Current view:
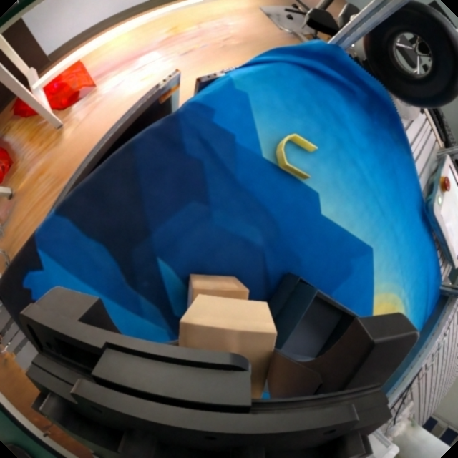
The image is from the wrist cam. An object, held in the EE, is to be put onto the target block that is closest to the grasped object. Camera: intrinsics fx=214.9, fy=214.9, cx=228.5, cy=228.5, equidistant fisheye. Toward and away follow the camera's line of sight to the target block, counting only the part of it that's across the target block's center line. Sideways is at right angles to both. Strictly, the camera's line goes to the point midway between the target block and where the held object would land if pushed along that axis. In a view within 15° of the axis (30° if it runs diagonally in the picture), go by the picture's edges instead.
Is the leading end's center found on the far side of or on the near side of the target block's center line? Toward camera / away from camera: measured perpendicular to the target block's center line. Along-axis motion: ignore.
Near side
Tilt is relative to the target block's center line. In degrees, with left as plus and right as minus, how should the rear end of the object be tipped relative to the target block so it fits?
-14°
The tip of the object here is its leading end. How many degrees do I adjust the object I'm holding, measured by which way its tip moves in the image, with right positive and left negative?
-14°
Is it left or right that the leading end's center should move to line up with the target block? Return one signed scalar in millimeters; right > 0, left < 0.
-2.4
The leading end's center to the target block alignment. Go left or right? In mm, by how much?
Left, 2.4 mm
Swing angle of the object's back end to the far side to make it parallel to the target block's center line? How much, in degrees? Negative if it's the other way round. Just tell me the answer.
+9
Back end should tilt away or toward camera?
away
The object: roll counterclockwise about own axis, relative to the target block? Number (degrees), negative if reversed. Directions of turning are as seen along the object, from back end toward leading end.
-1
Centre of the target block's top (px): (219, 314)
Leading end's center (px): (228, 329)
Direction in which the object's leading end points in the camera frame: [0.06, 0.01, 1.00]
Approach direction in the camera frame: [-0.23, -0.03, 0.97]
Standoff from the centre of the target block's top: 40.2 mm
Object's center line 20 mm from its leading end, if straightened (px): (234, 340)
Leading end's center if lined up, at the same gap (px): (227, 332)
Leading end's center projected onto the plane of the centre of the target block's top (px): (220, 311)
